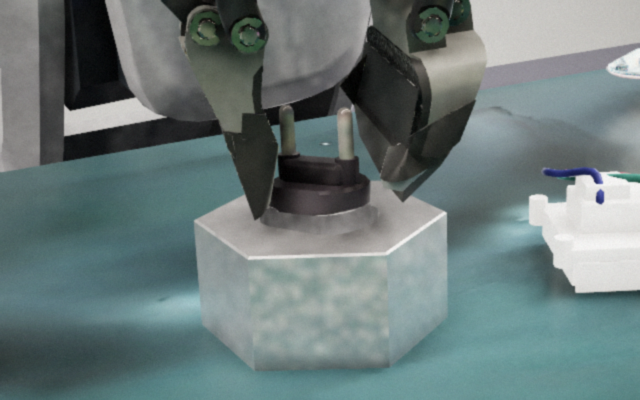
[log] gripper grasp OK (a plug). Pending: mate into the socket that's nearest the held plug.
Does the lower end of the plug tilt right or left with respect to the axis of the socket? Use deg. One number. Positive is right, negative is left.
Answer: 1
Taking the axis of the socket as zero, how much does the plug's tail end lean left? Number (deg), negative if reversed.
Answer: 1
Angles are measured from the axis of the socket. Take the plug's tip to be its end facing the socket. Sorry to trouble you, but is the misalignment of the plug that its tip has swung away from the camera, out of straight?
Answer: No
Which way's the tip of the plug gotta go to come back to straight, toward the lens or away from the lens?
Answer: Away
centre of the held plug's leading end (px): [319, 204]
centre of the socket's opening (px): [319, 215]
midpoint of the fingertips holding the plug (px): [320, 200]
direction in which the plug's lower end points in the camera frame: [0.05, 0.97, 0.24]
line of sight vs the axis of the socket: 71 deg
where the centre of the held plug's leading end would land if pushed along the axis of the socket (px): [320, 215]
